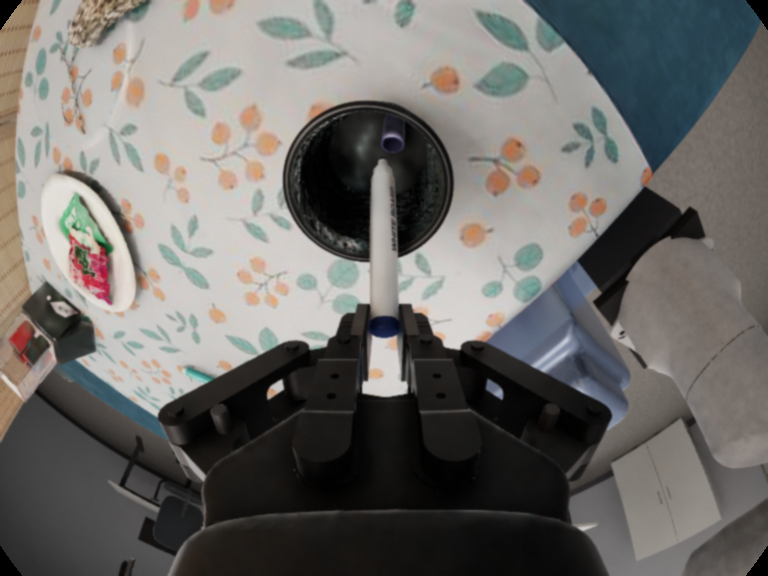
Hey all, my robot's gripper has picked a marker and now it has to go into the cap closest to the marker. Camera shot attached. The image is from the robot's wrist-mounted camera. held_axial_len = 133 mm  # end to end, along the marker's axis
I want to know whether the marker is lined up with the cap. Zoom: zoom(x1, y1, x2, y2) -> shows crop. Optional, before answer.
zoom(350, 110, 450, 210)
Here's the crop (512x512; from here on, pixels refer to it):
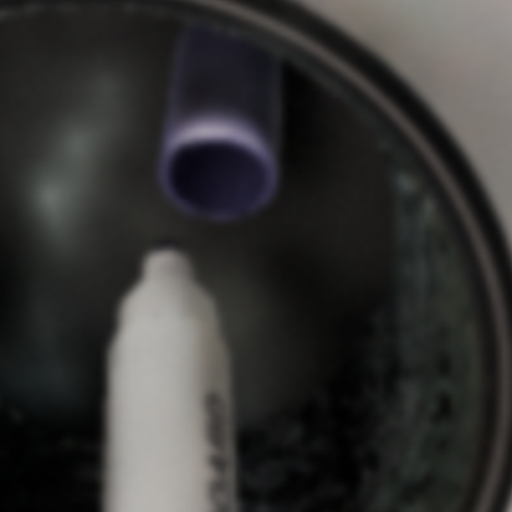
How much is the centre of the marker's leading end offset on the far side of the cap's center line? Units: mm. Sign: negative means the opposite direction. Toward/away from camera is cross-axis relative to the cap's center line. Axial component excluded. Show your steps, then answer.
Leading end at (166, 243), cap at (218, 178)
Gap along the axis ≈ 3.6 mm
Pushed straight in, it lands at (168, 225)
Its miss has a component of 52.0 px to the far side
Scale that way ≈ 5.15 px/mm
Offset = 52.0 / 5.15 = 10.1 mm
So: +10.1
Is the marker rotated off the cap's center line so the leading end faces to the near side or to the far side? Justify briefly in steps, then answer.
If it were straight, the marker would be seen about 45° from end-on
It's seen about 35° from end-on
Its back end leans 45 - 35 = 10° to the near side, so its leading end points to the far side
So: far side
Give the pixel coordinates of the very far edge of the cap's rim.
(214, 213)
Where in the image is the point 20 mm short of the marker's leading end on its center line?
(168, 330)
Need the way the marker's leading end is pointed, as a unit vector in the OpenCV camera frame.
[-0.01, -0.86, 0.52]
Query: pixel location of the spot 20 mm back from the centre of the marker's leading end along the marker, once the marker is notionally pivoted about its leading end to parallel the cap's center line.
(155, 347)
